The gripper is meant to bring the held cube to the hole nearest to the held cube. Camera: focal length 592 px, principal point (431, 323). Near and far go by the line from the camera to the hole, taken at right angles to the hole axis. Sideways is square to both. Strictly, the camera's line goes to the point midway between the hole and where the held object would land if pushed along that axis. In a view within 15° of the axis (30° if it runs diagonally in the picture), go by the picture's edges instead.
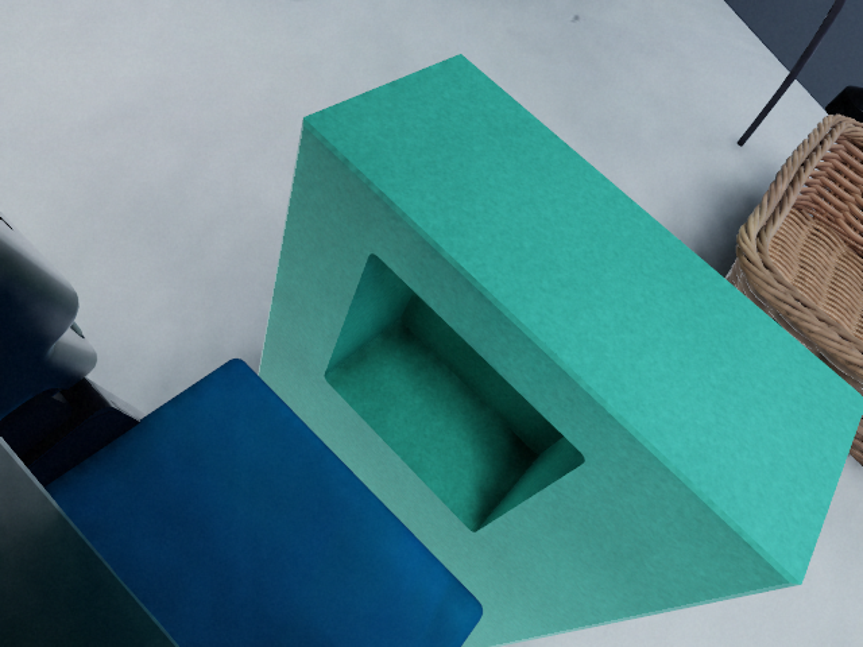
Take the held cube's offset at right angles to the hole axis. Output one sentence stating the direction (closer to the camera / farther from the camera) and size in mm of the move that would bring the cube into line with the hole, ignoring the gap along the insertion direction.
Move it 5.4 mm farther from the camera.
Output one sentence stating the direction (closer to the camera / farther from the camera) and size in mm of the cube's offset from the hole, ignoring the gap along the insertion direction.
The cube is 5.4 mm closer to the camera.
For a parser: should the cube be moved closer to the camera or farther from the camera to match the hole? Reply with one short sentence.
It should be moved farther from the camera.
